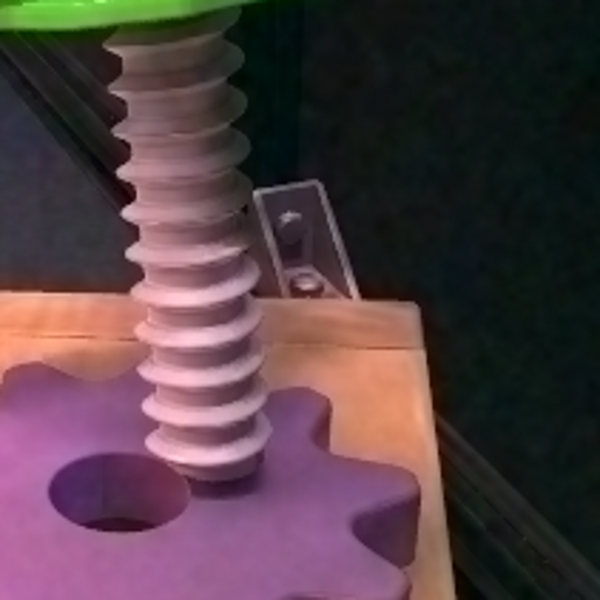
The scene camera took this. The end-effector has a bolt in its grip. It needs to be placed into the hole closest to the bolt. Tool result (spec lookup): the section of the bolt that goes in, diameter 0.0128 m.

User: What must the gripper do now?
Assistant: Tilt the bolt's upper end 5° right and 7° closer to the camera, pivoting on its bottom. Shift the bolt 8 mm left and 4 mm closer to the camera. Then push it straight in.
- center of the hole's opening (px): (118,490)
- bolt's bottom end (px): (205,457)
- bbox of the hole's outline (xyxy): [49, 451, 189, 531]
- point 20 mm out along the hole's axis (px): (114,312)
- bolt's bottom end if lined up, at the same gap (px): (118,478)
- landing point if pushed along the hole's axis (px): (205,469)
